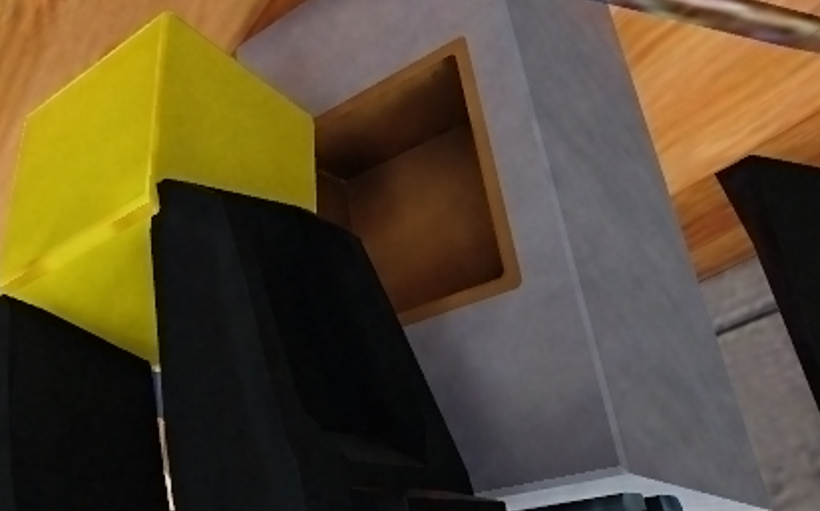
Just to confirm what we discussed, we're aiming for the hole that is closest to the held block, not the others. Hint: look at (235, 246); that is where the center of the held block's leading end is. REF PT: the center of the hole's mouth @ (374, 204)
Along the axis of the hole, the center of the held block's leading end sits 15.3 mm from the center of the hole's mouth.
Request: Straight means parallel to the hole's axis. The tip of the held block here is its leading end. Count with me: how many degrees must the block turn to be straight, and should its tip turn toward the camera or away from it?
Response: 5 degrees, away from the camera.
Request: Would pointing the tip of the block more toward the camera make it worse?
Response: Yes
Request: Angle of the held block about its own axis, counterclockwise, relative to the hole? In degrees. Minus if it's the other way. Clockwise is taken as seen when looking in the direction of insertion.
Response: 2
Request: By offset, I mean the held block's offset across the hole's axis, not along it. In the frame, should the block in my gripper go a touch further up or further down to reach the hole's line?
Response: up
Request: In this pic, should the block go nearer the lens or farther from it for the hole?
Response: Nearer
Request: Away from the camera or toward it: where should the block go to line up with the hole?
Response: Toward it
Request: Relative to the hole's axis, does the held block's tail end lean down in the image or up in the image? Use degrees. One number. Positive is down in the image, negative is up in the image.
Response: -8
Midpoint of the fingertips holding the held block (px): (145, 248)
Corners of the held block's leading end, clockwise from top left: (168, 200), (315, 115), (323, 307), (156, 374)
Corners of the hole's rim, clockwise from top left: (276, 150), (454, 51), (505, 275), (298, 349)
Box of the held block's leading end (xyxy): [156, 115, 323, 374]
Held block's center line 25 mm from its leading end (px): (95, 164)
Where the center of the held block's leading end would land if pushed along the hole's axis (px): (309, 273)
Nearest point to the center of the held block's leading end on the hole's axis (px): (301, 171)
